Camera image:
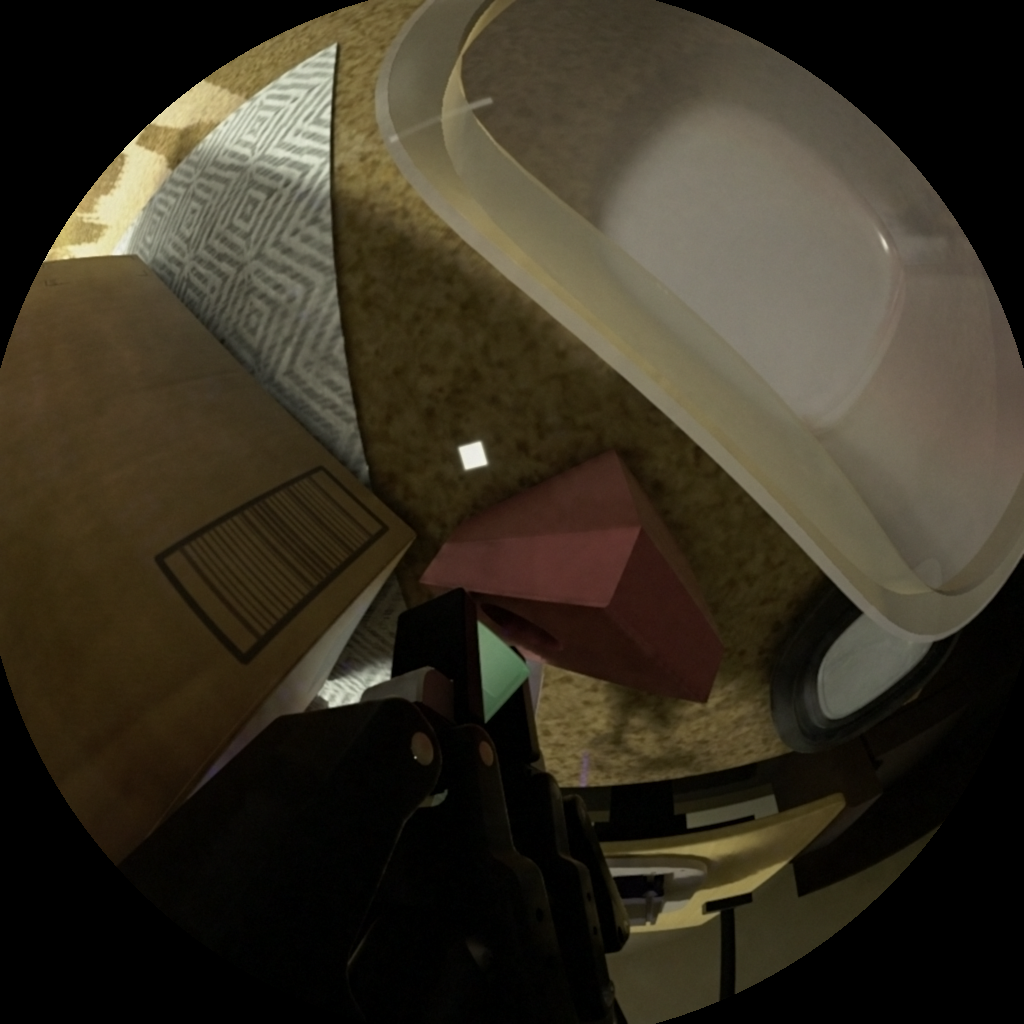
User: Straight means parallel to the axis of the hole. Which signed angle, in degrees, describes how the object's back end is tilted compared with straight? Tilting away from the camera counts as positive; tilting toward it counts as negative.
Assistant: +2°
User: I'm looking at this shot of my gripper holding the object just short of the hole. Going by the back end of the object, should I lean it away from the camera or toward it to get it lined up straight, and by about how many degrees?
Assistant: Toward the camera, 2°
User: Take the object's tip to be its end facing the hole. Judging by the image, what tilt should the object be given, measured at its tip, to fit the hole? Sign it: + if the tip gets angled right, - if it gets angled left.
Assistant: -12°
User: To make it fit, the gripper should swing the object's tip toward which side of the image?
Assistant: Left
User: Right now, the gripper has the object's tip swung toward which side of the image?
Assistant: Right
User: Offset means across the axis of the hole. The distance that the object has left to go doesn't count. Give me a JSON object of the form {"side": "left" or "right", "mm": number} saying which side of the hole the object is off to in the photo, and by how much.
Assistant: {"side": "left", "mm": 3.3}
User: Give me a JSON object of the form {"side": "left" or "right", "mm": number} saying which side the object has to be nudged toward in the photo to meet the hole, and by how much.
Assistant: {"side": "right", "mm": 3.3}
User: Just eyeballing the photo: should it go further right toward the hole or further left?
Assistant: It should go further right.
